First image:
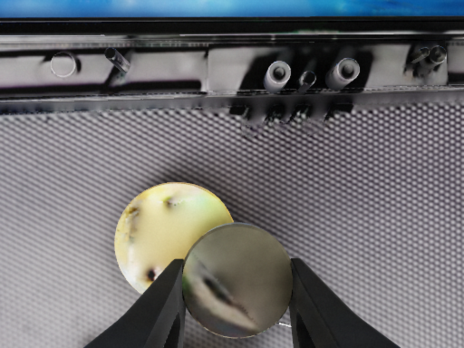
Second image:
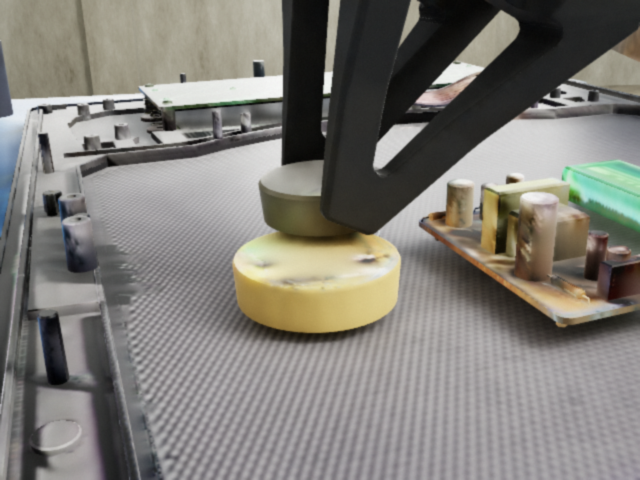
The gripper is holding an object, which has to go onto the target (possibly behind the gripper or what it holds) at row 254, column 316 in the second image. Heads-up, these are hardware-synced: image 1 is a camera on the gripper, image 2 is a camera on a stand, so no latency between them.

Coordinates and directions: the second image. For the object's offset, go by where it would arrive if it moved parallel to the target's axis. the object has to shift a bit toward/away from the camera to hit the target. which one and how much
toward, 21 mm
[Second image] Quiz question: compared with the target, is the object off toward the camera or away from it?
Away from it
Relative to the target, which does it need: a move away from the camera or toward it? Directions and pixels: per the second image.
toward
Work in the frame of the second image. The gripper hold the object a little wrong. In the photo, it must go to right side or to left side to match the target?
Left side
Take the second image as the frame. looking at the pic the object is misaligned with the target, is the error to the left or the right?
to the right
